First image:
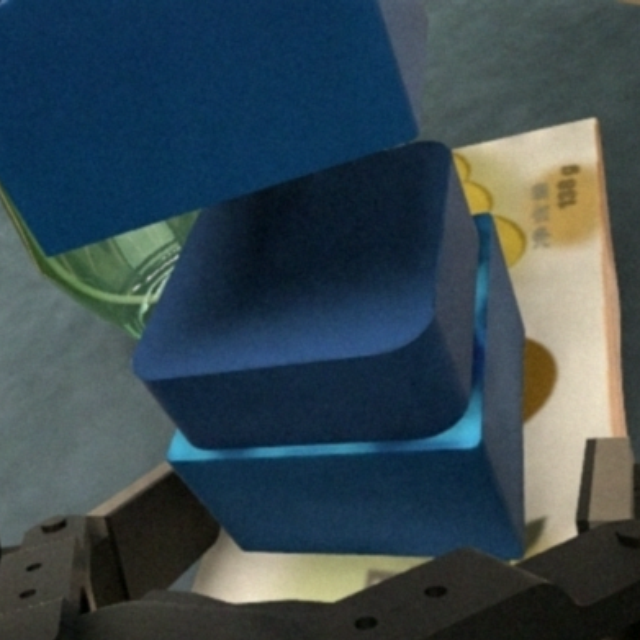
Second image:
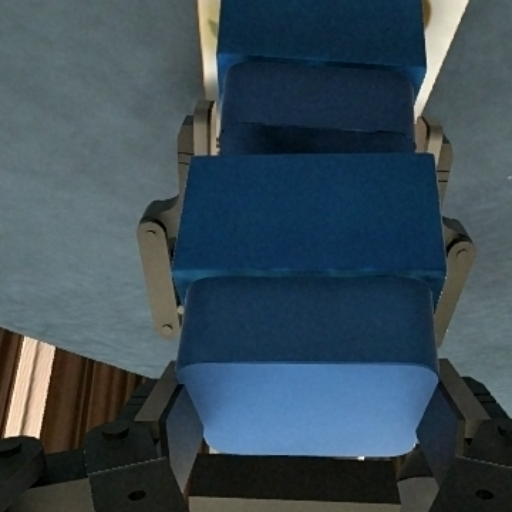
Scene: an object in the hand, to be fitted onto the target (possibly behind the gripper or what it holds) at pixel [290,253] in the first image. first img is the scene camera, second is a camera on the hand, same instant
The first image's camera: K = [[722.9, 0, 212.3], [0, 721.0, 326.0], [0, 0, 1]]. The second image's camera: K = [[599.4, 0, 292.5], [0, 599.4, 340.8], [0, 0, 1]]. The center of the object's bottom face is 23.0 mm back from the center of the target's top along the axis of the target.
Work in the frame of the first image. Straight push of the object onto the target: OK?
No. Tilt the object's back end 3.3° to the left and 8.7° nearer to the camera, pivoting on its leading end. Turn it 6.3° clockwise, as seen from its back end. Shift the object 4.1 mm to the left and 8.1 mm nearer to the camera. Then guide it straight on.
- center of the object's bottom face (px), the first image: (252, 129)
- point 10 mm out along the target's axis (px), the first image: (269, 213)
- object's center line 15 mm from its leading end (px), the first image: (218, 51)
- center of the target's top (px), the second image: (311, 188)
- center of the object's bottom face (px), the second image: (312, 234)
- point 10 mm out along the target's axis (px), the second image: (310, 214)
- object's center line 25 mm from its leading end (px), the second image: (311, 303)
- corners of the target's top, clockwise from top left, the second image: (216, 120), (423, 133), (382, 238), (225, 229)
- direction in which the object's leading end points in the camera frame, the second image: [0.03, -0.87, 0.50]
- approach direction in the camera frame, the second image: [0.03, -0.94, 0.35]
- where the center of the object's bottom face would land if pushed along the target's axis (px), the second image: (313, 171)
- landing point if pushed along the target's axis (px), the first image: (299, 224)
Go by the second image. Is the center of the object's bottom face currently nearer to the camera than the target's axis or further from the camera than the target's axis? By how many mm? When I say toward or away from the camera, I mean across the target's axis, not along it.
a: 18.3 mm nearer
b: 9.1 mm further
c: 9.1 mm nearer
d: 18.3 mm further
c
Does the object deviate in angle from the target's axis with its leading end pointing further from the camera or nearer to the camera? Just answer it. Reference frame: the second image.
further
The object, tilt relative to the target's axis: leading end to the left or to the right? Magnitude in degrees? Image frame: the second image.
0.3° right
